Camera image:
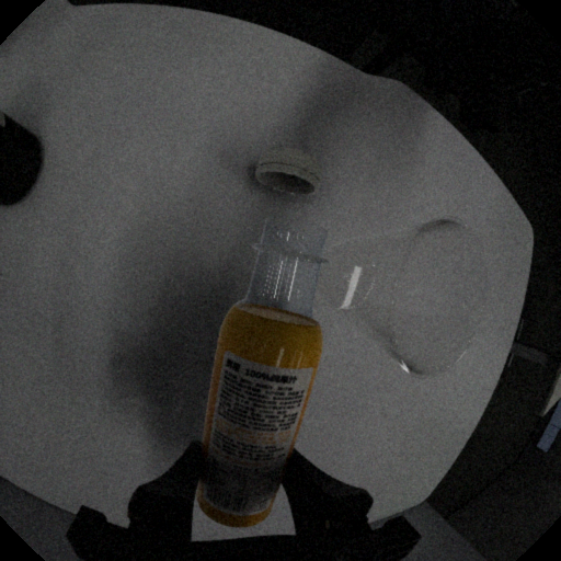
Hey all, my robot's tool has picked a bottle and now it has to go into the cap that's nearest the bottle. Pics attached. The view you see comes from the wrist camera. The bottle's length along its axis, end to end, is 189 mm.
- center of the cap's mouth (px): (286, 183)
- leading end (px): (296, 226)
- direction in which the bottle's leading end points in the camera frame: [0.22, -0.98, -0.01]
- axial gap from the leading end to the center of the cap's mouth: 27 mm
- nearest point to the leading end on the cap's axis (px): (275, 226)
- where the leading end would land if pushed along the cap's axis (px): (308, 178)

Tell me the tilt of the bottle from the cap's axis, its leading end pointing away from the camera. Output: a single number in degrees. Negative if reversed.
3

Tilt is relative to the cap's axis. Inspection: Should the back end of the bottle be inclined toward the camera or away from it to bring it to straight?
The back end should be inclined 3° away from the camera.

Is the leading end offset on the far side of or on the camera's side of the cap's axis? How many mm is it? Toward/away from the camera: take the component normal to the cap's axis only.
camera's side, 17 mm

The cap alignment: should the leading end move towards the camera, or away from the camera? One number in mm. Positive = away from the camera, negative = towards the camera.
17

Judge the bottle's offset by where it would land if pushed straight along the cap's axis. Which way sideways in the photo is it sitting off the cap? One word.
right

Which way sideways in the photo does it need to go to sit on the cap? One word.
left

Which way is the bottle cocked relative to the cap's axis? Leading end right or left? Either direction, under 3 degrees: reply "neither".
neither
